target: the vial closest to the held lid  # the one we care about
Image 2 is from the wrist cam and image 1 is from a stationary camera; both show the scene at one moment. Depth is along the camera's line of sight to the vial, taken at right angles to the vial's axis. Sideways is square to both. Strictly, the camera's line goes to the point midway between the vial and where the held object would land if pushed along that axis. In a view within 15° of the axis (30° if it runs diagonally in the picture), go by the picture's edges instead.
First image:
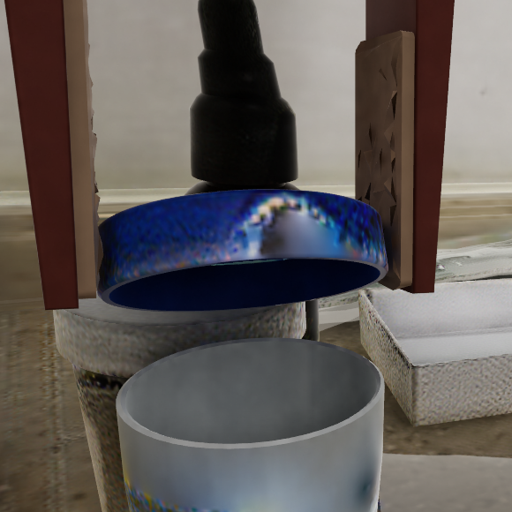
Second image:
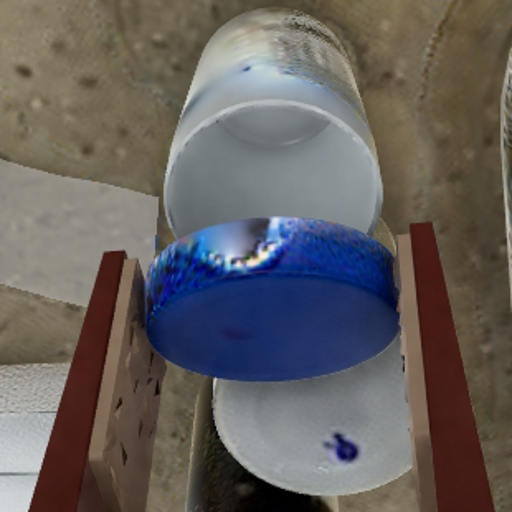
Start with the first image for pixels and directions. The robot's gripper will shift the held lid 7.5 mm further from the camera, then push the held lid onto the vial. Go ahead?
No. That move goes the wrong way. Tilt the held lid's rear end 4 degrees to the right and 29 degrees nearer to the camera, pivoting on its leading end. Shift the held lid 7.5 mm nearer to the camera. Then push it straight on.
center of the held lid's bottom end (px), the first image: [253, 287]
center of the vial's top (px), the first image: [257, 383]
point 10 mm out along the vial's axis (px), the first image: [255, 319]
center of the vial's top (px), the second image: [272, 200]
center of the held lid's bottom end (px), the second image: [271, 280]
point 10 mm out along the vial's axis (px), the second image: [272, 231]
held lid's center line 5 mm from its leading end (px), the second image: [273, 308]
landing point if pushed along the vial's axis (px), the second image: [272, 239]
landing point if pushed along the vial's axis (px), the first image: [255, 362]
